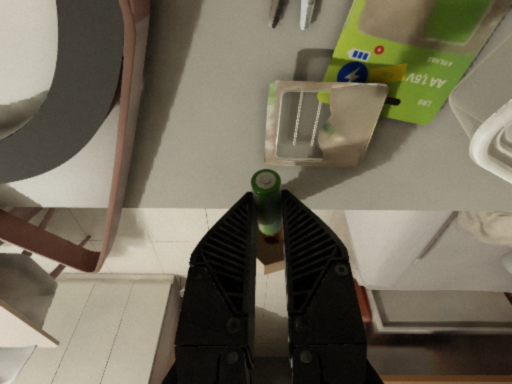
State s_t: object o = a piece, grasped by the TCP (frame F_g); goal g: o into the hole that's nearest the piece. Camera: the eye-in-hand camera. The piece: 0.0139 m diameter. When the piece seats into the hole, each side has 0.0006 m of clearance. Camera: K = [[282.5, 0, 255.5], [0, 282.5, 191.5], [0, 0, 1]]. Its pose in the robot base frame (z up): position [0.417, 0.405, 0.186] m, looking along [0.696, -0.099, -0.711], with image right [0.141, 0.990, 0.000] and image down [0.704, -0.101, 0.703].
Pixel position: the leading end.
(269, 225)
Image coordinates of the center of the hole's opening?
(272, 233)
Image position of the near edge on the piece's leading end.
(268, 235)
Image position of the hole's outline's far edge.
(273, 224)
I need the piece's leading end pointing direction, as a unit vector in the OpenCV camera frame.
[0.08, 0.52, 0.85]
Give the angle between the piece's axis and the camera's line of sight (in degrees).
25
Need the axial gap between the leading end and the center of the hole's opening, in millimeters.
34
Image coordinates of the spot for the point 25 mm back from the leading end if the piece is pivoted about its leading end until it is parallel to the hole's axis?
(271, 208)
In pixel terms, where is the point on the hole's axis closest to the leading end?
(274, 216)
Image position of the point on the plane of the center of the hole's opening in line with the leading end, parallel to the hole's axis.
(268, 241)
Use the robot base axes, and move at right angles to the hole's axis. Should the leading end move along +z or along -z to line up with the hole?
-z
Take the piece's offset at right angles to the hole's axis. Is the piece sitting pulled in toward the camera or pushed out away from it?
Pulled in toward the camera, 6 mm.
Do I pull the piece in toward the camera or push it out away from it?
Push it out away from the camera, 6 mm.
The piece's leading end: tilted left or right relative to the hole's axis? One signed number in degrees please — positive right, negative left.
+4
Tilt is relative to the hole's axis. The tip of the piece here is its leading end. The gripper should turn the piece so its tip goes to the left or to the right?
So the tip goes to the left.
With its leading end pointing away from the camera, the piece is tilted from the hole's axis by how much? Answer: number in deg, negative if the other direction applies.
-5
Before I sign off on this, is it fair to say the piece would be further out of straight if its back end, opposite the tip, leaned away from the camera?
Yes
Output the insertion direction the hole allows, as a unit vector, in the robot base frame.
[0.94, -0.12, -0.32]
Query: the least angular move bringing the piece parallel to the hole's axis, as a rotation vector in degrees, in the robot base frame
[-1, 5, -4]
